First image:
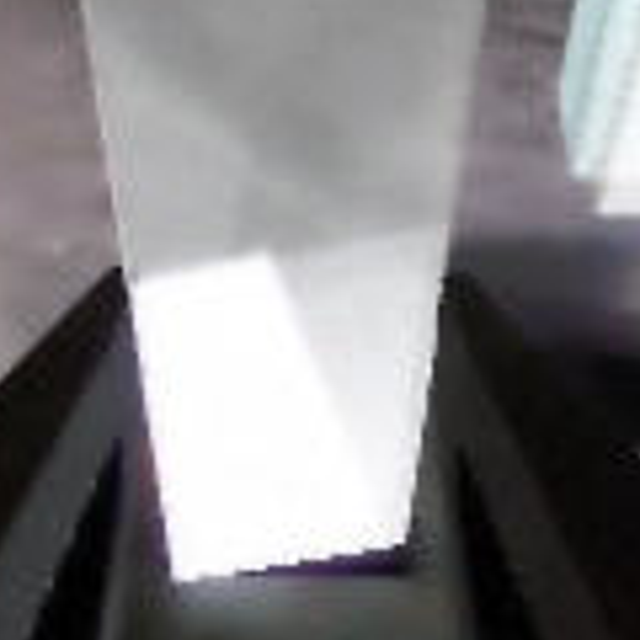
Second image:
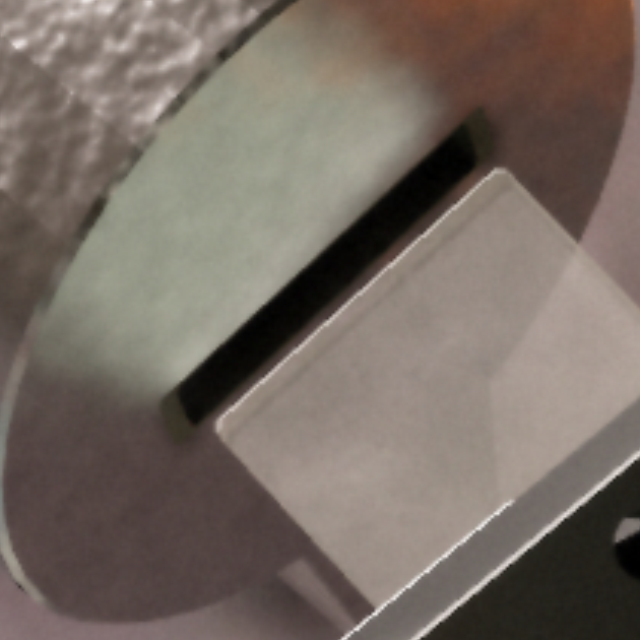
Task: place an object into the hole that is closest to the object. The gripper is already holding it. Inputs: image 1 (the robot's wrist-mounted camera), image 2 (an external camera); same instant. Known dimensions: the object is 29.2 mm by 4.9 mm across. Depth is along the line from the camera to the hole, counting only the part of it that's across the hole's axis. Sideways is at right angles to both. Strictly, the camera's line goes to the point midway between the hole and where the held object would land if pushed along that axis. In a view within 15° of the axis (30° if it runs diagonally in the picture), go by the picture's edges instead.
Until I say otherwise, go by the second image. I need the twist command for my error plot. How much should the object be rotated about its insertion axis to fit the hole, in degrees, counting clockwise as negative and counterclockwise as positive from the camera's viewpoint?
-10°
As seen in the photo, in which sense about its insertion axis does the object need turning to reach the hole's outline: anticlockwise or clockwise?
clockwise
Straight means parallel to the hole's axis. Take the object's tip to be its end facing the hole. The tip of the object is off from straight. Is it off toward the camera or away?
toward
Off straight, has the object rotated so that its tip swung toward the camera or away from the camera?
Toward the camera
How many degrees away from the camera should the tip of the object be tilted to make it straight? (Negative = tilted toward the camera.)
10°
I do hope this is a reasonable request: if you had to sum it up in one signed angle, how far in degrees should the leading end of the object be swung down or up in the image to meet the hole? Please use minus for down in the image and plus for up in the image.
-7°
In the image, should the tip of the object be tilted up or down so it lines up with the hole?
down
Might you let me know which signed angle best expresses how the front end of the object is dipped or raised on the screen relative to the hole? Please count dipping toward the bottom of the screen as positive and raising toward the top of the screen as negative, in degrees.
-7°
